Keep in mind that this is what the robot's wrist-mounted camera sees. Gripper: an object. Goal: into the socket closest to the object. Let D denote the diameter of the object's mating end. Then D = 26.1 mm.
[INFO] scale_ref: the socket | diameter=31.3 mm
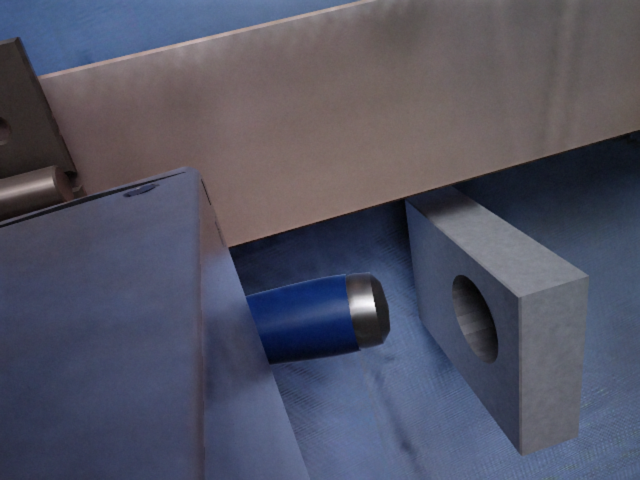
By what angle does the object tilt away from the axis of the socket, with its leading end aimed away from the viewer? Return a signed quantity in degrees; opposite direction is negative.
-12.8
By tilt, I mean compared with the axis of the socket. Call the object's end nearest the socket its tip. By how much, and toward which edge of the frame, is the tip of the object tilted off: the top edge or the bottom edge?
6.4° toward the bottom edge
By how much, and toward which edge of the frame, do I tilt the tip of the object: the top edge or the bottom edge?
6.4° toward the top edge
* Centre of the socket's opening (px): [473, 318]
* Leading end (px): [388, 305]
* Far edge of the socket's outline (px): [458, 321]
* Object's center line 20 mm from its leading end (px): [330, 316]
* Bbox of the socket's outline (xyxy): [451, 275, 498, 363]
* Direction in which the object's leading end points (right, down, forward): [0.97, -0.20, -0.12]
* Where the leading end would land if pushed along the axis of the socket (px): [463, 283]
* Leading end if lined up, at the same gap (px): [398, 341]
